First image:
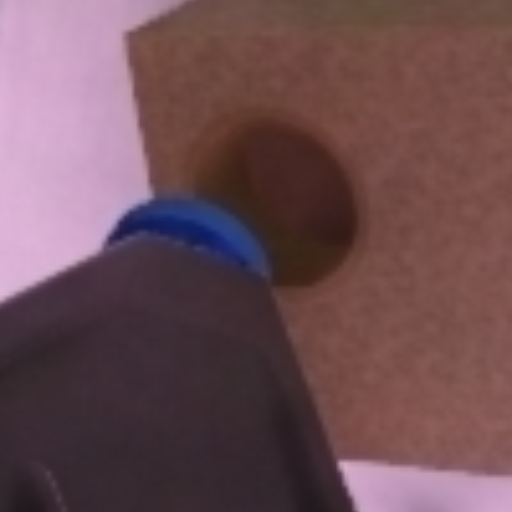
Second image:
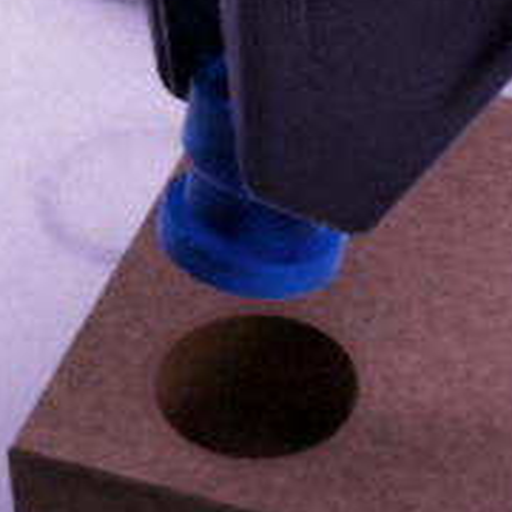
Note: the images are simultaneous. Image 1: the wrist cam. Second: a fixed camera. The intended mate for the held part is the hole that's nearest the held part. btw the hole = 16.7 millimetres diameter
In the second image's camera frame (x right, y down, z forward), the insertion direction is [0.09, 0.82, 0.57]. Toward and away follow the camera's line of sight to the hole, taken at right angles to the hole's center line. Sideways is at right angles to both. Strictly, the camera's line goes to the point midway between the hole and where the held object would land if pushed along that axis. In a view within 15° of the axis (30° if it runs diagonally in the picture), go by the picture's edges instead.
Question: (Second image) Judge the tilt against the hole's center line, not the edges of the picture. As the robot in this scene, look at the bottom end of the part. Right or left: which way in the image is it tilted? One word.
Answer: left
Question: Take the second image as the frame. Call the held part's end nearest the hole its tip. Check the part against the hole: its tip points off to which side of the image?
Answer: Left
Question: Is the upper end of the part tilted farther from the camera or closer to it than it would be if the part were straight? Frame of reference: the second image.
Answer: farther
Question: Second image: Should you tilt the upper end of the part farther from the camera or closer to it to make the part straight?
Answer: closer
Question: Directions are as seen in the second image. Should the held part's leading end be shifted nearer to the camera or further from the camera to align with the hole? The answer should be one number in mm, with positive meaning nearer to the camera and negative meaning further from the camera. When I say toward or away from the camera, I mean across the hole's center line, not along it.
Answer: -0.5
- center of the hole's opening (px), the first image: (273, 205)
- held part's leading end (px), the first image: (188, 268)
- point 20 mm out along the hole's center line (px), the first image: (168, 290)
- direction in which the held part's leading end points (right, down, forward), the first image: [0.27, -0.56, 0.79]
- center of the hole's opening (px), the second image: (255, 384)
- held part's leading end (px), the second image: (247, 246)
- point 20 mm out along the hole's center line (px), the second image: (248, 197)
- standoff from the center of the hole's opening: 15.5 mm
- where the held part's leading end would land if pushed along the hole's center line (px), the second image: (253, 388)
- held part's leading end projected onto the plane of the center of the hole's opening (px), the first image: (268, 204)
